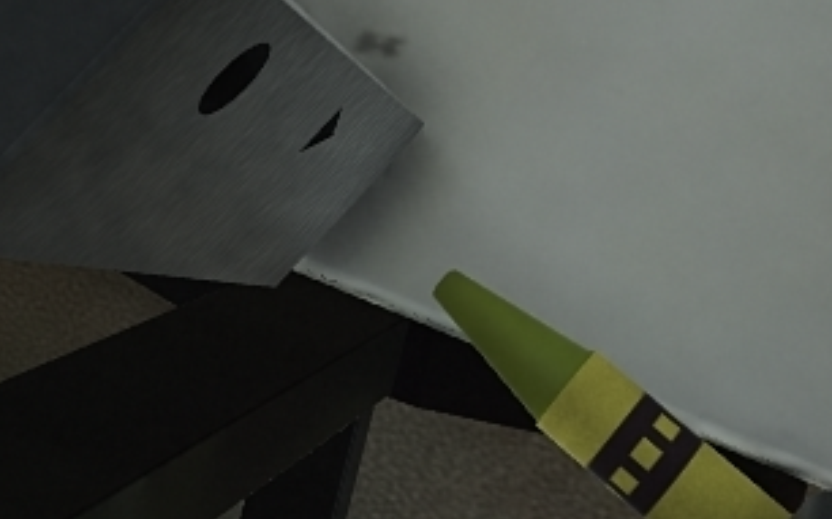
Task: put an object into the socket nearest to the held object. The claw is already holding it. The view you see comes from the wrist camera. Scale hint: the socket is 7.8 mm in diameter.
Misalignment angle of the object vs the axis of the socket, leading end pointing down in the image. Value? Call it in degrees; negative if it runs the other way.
3
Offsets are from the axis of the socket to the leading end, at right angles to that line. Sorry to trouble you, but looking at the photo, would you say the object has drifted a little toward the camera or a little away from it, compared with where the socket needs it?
away
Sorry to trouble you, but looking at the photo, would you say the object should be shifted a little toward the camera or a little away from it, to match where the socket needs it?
toward
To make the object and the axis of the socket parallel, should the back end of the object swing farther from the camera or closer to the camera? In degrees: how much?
farther, 1°
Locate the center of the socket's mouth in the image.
(234, 79)
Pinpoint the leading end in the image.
(442, 280)
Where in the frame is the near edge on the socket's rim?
(223, 68)
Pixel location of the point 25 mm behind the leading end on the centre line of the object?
(675, 480)
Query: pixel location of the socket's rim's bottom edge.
(200, 114)
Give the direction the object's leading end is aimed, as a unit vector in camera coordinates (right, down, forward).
[-0.76, -0.61, 0.20]
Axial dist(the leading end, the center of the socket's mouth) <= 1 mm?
no
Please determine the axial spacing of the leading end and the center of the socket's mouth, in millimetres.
22.4 mm
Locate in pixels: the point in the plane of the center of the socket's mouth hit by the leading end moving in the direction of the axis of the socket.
(256, 103)
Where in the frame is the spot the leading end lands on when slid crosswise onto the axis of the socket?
(433, 269)
